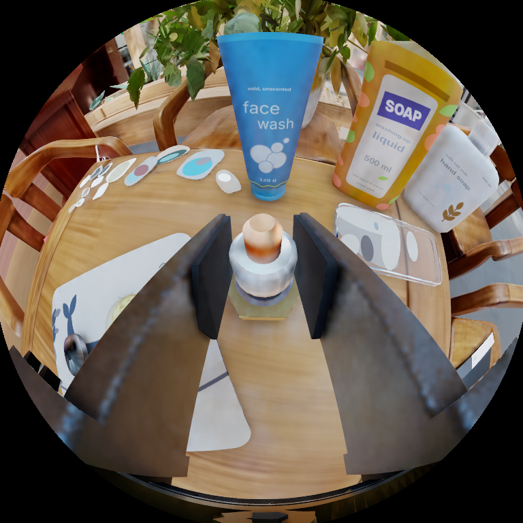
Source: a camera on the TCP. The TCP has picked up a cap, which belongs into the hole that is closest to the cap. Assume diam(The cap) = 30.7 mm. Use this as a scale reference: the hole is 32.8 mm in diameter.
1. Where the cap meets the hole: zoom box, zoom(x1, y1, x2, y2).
zoom(190, 190, 340, 340)
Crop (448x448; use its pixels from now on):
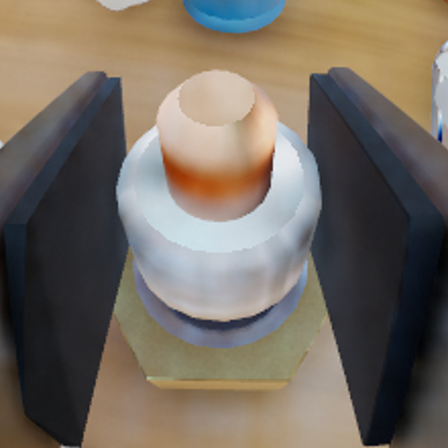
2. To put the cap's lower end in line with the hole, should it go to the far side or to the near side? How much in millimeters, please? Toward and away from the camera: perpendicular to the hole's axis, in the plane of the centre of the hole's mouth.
Far side, 5.2 mm
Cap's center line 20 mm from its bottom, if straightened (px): (219, 190)
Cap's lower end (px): (221, 237)
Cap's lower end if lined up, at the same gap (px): (218, 210)
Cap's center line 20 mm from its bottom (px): (218, 172)
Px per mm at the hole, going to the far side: 4.1
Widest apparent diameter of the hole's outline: 141 px
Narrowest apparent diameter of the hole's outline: 134 px
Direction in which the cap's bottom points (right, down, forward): [0.03, 0.51, 0.86]
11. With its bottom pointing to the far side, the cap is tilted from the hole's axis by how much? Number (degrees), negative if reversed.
-9
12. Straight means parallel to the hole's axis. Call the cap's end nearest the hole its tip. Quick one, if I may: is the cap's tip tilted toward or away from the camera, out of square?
Toward
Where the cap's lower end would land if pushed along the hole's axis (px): (222, 282)
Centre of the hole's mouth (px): (220, 260)
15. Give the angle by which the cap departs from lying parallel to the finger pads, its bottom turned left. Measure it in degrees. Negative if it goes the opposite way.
-1
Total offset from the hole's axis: 5.2 mm
